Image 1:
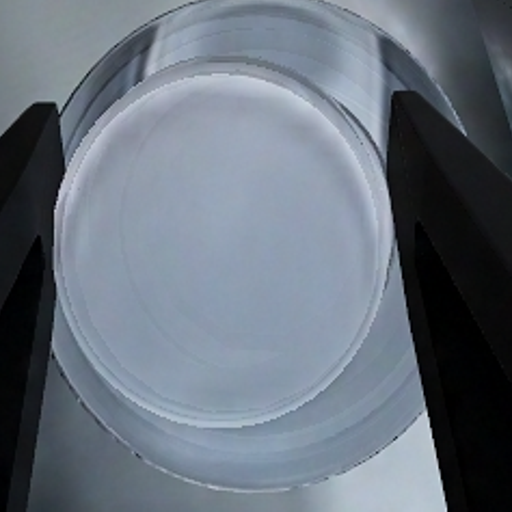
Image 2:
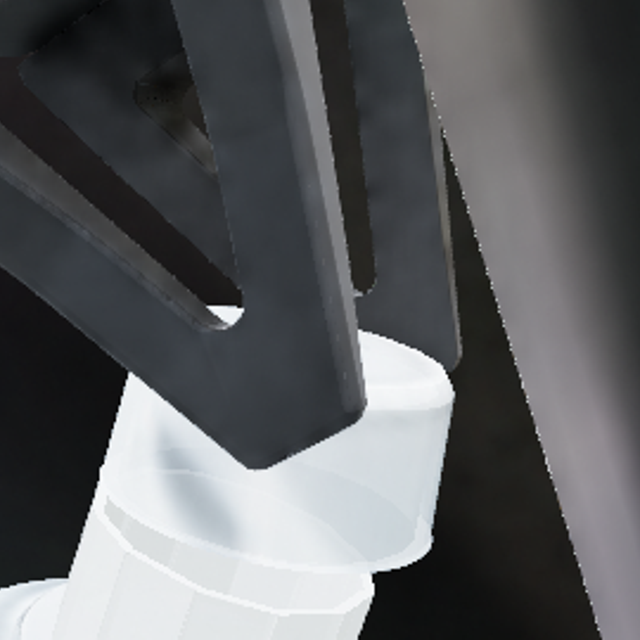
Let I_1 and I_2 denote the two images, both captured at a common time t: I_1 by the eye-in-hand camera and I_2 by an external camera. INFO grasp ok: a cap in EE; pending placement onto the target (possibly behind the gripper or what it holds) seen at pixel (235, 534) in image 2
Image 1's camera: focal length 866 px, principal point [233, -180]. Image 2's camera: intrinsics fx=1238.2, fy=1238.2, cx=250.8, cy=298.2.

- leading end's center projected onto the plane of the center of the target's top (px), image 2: [257, 526]
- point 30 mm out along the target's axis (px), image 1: [278, 217]
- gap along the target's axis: 3.7 mm
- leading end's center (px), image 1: [225, 211]
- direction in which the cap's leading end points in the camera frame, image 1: [-0.03, 0.29, 0.96]
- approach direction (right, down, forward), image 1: [-0.02, 0.41, 0.91]
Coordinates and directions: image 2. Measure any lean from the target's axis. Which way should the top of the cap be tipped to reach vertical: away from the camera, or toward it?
toward
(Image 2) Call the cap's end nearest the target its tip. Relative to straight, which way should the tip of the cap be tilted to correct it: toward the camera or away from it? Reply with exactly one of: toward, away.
away
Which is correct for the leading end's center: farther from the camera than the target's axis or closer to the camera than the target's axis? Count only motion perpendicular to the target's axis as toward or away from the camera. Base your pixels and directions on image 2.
farther
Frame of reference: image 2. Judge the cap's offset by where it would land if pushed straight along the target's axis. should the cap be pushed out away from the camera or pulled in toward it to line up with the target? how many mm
pulled in toward the camera, 5.0 mm
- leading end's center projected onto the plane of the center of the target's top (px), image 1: [225, 211]
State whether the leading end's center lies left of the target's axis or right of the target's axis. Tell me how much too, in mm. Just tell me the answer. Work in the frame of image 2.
2.3 mm right
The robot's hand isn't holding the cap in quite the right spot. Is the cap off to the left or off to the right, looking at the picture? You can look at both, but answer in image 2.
It's off to the right.
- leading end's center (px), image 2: [267, 500]
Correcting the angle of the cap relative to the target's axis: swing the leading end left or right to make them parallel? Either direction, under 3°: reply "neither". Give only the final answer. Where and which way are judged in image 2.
left
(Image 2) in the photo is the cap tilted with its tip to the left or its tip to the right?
right
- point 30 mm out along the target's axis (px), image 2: [313, 309]
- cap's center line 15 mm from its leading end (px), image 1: [228, 229]
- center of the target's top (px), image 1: [264, 216]
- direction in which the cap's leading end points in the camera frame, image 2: [-0.19, 0.97, 0.17]
